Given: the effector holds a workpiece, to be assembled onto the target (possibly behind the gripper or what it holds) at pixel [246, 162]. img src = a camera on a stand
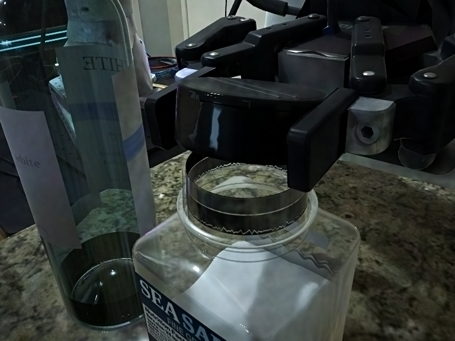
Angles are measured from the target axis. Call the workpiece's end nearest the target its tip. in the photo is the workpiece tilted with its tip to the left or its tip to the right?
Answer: left
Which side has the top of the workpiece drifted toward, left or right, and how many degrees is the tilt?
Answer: Right, 6.3°
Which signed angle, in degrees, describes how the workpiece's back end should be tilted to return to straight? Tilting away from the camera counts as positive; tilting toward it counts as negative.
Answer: -13.9°
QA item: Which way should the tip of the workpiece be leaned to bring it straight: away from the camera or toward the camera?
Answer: The tip should be leaned 13.9° away from the camera.
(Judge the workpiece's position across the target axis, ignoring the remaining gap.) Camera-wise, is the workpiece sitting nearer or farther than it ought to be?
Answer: farther
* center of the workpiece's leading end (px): [248, 142]
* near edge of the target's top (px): [246, 200]
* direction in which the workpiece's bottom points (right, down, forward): [-0.09, 0.94, 0.32]
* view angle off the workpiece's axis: 75.7°
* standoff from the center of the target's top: 7.1 mm
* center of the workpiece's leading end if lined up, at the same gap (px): [246, 145]
